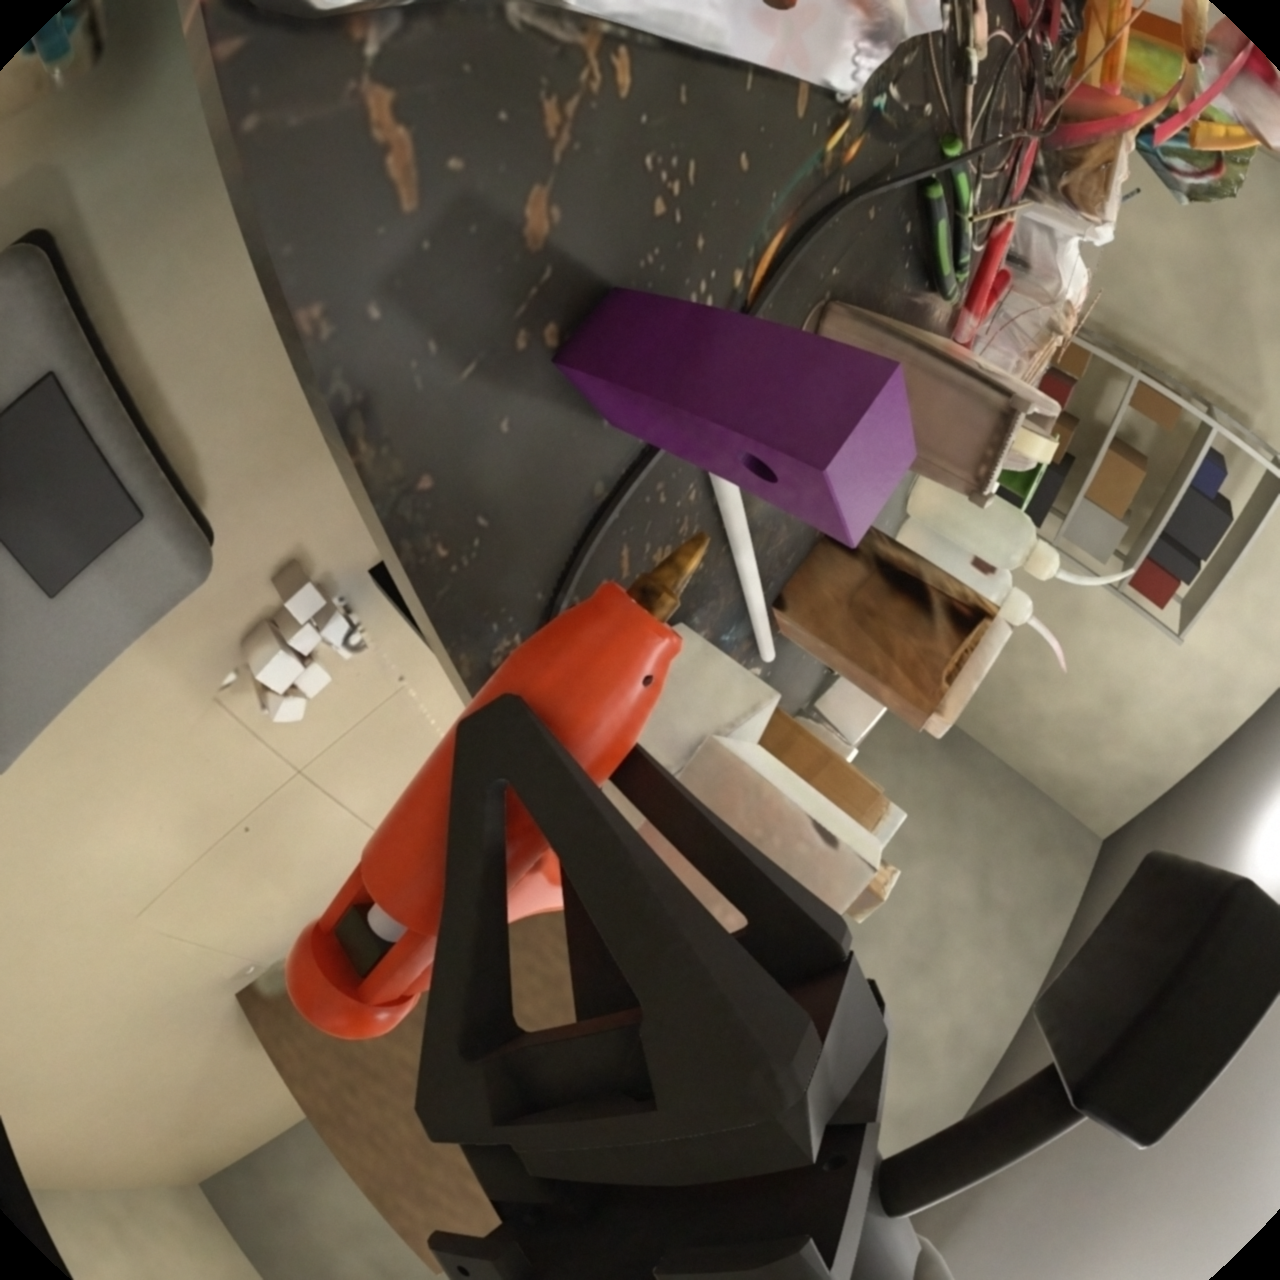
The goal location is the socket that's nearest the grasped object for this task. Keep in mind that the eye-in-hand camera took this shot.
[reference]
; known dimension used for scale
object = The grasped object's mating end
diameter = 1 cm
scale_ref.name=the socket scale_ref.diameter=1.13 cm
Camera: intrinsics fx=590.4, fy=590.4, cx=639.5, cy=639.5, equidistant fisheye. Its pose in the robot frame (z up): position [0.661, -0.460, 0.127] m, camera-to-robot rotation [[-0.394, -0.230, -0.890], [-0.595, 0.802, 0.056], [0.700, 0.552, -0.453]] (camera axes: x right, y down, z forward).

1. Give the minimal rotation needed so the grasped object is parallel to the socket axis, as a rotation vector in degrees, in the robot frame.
[4, 0, 0]
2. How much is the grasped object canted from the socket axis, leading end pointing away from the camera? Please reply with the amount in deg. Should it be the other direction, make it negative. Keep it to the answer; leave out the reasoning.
-2
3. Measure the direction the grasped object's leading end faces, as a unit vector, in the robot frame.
[0.01, -1.00, 0.06]
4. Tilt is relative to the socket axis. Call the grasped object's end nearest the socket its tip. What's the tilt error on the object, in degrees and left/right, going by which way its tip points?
3° right
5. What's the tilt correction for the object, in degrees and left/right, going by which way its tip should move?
3° left
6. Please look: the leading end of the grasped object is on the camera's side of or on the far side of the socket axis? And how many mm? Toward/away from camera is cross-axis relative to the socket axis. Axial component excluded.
9.2 mm to the camera's side
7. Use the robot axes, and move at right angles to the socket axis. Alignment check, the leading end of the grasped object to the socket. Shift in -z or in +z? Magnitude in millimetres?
4.2 mm -z
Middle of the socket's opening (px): (756, 466)
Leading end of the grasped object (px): (705, 534)
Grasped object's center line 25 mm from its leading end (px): (625, 631)
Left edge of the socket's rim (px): (735, 451)
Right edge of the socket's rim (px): (777, 482)
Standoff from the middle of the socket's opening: 20.6 mm
